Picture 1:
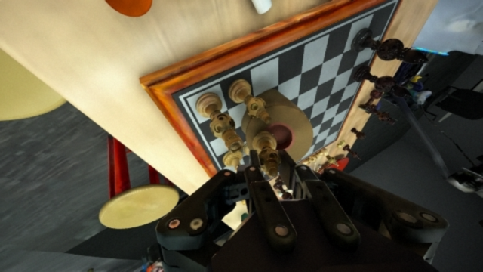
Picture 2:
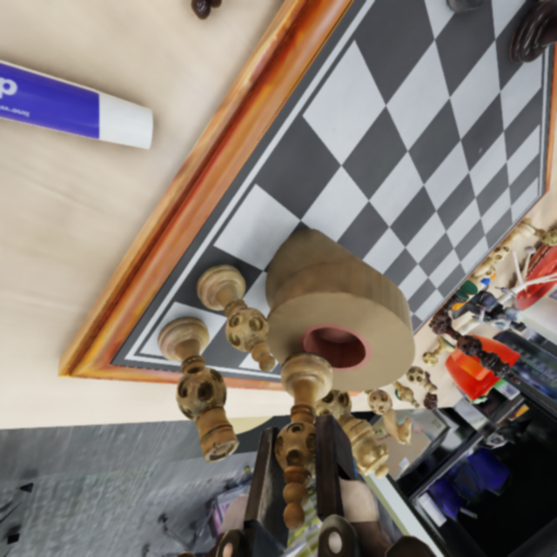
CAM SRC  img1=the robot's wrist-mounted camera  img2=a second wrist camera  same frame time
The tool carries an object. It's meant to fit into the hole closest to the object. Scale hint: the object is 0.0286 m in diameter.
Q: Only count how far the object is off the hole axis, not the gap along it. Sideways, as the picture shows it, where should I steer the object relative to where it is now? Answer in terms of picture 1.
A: Further right
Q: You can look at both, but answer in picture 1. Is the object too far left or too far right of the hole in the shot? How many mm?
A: Left, 16 mm
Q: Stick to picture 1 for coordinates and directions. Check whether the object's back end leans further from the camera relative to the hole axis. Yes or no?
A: no
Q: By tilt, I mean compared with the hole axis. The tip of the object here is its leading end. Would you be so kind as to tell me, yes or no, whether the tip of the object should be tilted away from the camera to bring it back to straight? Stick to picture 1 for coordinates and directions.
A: No
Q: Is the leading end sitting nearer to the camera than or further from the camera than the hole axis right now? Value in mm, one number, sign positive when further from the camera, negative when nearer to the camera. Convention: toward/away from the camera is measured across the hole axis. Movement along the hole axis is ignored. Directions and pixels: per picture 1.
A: 2
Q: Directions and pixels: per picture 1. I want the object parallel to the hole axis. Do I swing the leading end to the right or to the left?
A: right
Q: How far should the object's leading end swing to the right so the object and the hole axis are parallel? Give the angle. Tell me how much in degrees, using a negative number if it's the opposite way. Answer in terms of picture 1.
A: 9
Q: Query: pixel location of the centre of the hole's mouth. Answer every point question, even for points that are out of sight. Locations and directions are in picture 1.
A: (278,137)
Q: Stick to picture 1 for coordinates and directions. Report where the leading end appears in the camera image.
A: (264,142)
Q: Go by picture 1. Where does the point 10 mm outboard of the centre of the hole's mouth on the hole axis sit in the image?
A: (278,141)
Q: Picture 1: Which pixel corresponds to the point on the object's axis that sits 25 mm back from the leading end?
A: (267,151)
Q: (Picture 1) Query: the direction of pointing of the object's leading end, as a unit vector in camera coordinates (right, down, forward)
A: [0.01, -0.33, 0.94]
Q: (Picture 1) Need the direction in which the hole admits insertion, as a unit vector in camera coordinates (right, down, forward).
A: [0.17, -0.38, 0.91]
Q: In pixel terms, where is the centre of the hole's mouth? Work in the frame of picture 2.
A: (333,349)
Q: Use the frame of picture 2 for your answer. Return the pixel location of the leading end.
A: (307,370)
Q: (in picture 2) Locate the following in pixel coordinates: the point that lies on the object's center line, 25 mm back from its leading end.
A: (303,411)
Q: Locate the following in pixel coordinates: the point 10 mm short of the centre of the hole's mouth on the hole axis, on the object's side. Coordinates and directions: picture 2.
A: (331,364)
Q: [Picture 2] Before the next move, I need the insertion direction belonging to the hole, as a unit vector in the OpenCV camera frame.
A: [0.26, -0.59, 0.76]
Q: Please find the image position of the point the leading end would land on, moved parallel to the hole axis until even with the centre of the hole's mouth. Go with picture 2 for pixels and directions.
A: (310,356)
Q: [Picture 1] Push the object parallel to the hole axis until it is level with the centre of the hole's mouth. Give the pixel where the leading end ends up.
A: (264,139)
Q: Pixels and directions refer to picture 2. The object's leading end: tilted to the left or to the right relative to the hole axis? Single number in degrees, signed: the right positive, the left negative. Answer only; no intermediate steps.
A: -6
